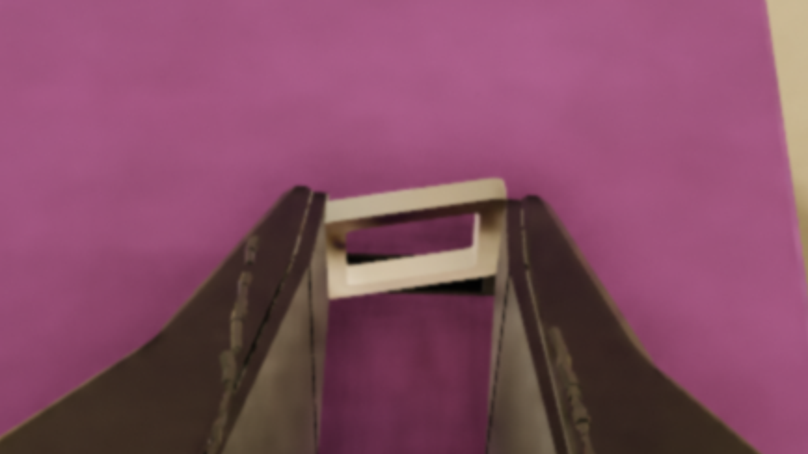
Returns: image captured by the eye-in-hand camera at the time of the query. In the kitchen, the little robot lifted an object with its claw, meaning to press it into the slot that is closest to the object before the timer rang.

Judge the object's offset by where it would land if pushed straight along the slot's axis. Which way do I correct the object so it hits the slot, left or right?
left
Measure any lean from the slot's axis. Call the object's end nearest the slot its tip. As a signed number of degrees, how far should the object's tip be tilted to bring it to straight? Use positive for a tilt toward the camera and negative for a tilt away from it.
+11.8°
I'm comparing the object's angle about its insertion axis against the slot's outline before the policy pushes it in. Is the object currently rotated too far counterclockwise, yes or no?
Yes.
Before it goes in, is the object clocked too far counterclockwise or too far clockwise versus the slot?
counterclockwise
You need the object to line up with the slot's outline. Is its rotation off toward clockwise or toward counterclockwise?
It's off toward counterclockwise.
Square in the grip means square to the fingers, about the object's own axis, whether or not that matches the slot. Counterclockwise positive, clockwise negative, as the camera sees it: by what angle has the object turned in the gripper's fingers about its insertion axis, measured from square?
12.6°
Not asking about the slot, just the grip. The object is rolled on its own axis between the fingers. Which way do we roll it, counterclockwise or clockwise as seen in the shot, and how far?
Clockwise, 12.6°
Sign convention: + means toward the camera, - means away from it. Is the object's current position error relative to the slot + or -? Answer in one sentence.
The error is +.
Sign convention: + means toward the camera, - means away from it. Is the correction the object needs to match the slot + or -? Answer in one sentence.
The correction is -.
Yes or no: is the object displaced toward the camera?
Yes
